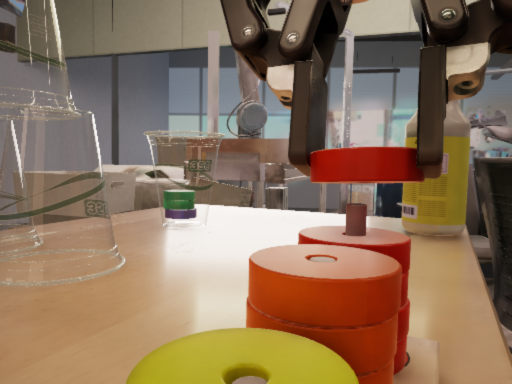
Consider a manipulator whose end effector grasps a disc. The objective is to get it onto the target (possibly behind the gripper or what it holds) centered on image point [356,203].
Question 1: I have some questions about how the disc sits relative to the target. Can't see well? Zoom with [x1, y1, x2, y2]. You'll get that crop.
[310, 110, 510, 310]
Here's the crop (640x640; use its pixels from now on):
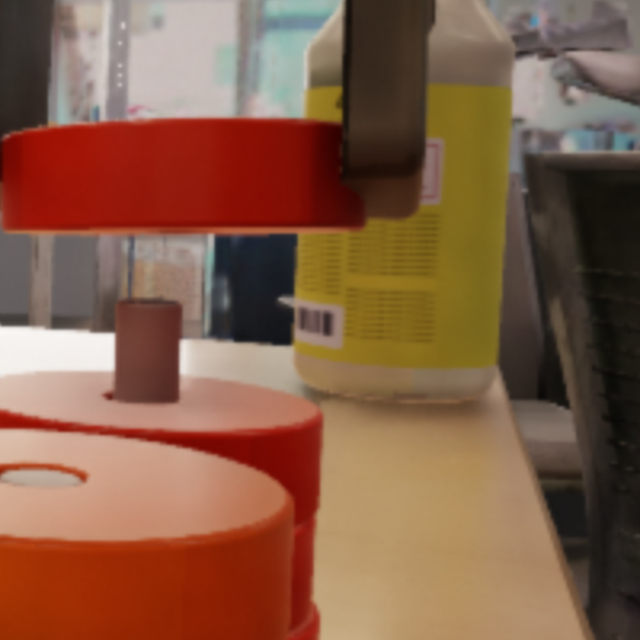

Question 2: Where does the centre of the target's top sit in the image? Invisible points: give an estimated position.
[149, 300]

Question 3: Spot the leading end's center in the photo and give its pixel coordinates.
[177, 232]

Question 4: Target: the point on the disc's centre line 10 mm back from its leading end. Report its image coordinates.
[177, 137]

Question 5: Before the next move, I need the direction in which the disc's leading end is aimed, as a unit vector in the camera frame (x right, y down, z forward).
[0.00, 1.00, 0.00]

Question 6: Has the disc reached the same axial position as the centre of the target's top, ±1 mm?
no

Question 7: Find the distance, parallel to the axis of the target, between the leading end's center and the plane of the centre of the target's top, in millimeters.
7.2 mm

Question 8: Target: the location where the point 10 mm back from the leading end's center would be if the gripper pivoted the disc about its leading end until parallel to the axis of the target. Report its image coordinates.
[181, 137]

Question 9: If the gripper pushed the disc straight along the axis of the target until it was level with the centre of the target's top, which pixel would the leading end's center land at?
[174, 300]

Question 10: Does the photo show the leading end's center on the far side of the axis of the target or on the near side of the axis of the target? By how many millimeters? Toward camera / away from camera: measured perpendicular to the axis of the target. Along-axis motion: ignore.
Hard to tell from this view: probably between 3.0 mm to the near side and 12.0 mm to the far side. I'd look again from closer, or from another side.

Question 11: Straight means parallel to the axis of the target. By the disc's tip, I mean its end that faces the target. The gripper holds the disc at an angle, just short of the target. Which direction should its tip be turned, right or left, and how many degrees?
Left, 2 degrees

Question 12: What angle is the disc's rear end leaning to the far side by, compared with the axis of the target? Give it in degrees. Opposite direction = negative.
4

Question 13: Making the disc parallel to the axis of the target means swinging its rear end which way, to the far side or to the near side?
near side
